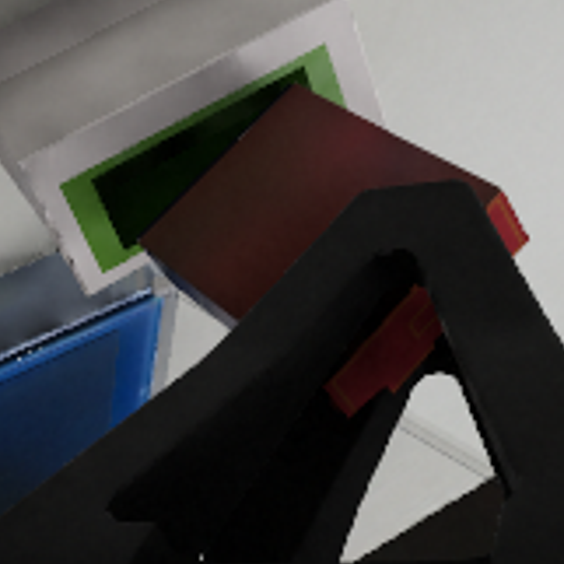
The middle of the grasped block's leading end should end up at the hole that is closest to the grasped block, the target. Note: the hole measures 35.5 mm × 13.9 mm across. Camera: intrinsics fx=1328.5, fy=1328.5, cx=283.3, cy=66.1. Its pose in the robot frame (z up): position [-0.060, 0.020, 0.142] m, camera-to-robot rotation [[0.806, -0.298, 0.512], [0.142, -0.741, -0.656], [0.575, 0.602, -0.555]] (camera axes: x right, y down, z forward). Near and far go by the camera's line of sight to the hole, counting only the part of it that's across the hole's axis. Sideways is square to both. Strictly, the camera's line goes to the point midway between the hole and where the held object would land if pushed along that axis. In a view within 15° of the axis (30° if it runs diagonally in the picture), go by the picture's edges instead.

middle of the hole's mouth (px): [214, 157]
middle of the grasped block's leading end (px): [229, 179]
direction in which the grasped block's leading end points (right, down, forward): [-0.59, -0.29, 0.75]
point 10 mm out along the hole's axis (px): [241, 188]
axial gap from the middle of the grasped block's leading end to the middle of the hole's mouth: 7 mm
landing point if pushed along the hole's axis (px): [209, 157]
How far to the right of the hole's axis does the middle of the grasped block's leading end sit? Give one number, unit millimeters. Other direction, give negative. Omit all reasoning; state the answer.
0
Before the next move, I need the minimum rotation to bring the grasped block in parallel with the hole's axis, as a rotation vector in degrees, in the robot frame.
[2, -10, 4]
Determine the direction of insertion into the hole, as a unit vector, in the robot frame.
[0.19, -0.33, -0.93]
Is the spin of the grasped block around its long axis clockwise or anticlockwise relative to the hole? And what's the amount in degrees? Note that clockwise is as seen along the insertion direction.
12° anticlockwise
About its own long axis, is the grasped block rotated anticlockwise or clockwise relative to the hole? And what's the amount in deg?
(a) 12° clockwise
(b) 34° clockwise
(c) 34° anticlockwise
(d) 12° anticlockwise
d
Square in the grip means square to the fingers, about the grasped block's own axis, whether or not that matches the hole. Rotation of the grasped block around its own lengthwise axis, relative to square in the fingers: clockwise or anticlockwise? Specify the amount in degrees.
11° anticlockwise
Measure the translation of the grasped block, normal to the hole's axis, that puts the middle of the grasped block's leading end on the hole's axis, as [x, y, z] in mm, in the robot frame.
[0.7, -0.2, 0.2]
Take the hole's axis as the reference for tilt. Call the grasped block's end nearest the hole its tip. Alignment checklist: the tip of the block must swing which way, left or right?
right
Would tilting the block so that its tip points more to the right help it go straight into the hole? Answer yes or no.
yes
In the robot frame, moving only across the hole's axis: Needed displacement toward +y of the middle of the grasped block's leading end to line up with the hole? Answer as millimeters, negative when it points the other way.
0
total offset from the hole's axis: 1 mm
